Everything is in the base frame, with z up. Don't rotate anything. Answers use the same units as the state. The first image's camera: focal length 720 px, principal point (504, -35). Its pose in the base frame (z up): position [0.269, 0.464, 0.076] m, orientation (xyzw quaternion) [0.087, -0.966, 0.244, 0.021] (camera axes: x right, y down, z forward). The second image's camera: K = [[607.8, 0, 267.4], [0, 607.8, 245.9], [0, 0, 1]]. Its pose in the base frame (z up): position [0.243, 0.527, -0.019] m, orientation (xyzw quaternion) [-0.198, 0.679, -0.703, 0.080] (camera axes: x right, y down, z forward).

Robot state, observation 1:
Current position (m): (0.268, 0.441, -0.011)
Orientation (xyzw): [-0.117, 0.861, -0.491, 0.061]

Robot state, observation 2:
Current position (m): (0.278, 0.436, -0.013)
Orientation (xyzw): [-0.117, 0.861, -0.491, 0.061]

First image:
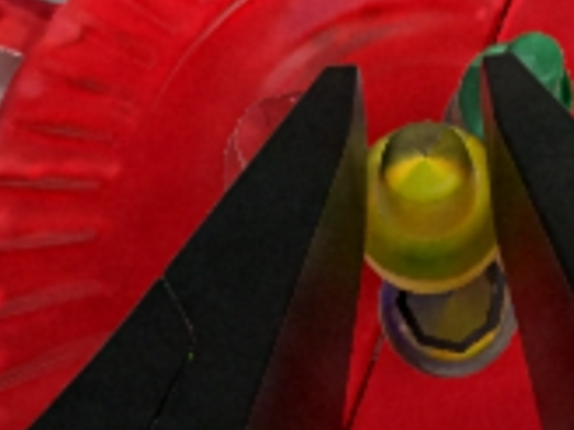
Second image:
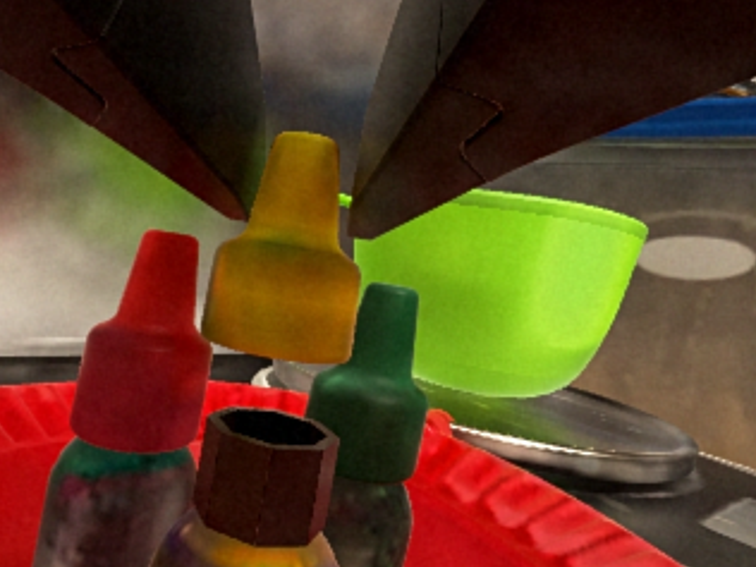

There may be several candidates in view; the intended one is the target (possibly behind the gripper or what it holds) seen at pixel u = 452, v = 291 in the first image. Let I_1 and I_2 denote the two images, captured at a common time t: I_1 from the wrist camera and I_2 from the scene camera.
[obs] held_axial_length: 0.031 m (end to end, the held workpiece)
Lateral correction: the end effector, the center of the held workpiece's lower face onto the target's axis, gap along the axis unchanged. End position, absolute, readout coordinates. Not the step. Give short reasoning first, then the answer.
Now at (0.278, 0.436, -0.013)
Move by (-0.005, 0.009, 0.000)
x: 0.278 - 0.005 = 0.273
y: 0.436 + 0.009 = 0.445
z: -0.013 + 0.000 = -0.013
=> (0.273, 0.445, -0.013)
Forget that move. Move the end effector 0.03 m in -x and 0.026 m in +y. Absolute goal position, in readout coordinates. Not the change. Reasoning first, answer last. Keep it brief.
Now at (0.278, 0.436, -0.013)
Move by (-0.030, 0.026, 0.000)
x: 0.278 - 0.030 = 0.248
y: 0.436 + 0.026 = 0.462
z: -0.013 + 0.000 = -0.013
=> (0.248, 0.462, -0.013)
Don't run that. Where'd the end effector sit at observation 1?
(0.268, 0.441, -0.011)
